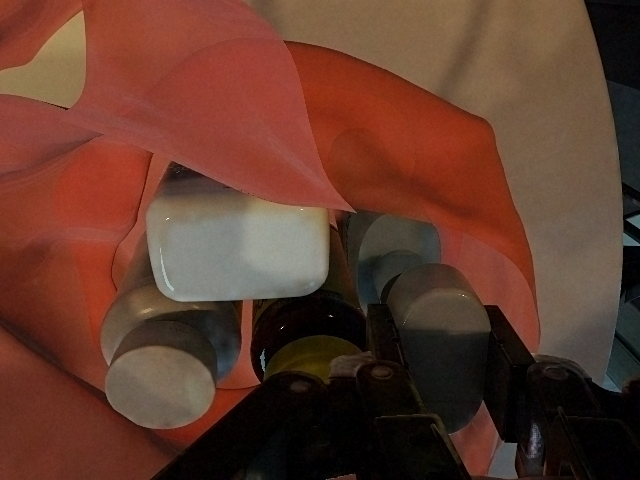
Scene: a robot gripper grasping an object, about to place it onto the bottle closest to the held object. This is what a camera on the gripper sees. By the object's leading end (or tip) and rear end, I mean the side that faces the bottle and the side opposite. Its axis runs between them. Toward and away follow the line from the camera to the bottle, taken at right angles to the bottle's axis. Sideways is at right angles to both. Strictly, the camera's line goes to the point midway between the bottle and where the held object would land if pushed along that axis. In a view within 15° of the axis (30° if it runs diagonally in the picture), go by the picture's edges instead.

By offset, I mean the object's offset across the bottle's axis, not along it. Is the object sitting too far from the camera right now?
Yes
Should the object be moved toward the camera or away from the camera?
toward the camera
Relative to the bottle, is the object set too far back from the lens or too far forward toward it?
Too far back from the lens, 11 mm.
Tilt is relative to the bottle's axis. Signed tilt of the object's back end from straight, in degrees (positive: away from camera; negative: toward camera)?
-11.3°
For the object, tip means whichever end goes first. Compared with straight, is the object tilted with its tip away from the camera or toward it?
It's tilted with its tip away from the camera.
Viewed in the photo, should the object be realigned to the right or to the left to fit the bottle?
Left
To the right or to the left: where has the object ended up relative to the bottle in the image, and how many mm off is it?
To the right, 1 mm
